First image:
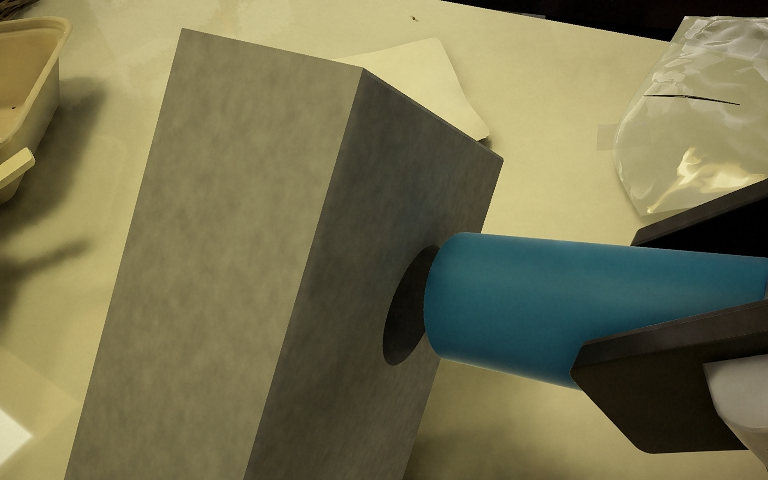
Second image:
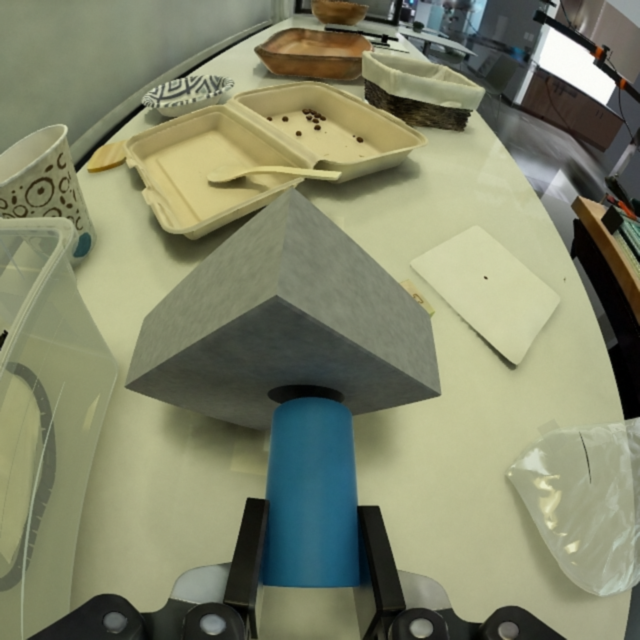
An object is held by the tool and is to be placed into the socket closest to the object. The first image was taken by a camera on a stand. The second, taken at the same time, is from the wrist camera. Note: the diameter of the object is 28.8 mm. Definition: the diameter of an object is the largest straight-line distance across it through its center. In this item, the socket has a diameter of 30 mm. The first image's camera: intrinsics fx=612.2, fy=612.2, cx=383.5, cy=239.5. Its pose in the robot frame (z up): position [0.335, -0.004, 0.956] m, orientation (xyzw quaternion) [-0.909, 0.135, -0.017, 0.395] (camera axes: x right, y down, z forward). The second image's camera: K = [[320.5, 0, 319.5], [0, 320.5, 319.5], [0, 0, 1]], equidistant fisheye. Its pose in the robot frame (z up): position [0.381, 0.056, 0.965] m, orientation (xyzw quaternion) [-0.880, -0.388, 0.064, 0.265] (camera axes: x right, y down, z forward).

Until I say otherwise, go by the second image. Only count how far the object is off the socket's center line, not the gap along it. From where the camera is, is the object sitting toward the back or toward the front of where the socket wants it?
front
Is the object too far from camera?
No
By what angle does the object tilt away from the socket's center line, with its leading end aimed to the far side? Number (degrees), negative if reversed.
+16
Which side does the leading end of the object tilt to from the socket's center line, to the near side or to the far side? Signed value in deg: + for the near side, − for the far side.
-16
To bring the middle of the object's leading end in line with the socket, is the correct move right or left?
left
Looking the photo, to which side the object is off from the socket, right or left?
Right
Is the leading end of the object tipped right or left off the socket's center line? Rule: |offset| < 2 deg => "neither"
neither
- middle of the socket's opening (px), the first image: (415, 305)
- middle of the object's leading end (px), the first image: (457, 295)
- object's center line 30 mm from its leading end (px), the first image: (591, 316)
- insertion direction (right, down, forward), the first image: [-0.86, -0.30, 0.41]
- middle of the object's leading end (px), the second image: (312, 418)
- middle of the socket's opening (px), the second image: (306, 397)
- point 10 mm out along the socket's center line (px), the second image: (304, 422)
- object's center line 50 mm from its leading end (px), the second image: (311, 559)
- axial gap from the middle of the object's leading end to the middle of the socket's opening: 10 mm
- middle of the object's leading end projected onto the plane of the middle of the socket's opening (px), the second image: (313, 393)
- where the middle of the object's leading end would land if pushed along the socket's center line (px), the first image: (419, 281)
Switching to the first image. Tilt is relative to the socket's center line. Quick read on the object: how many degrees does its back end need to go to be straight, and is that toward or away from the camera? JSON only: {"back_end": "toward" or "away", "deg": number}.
{"back_end": "away", "deg": 13}
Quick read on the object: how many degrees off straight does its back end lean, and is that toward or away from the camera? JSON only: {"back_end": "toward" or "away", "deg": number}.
{"back_end": "toward", "deg": 13}
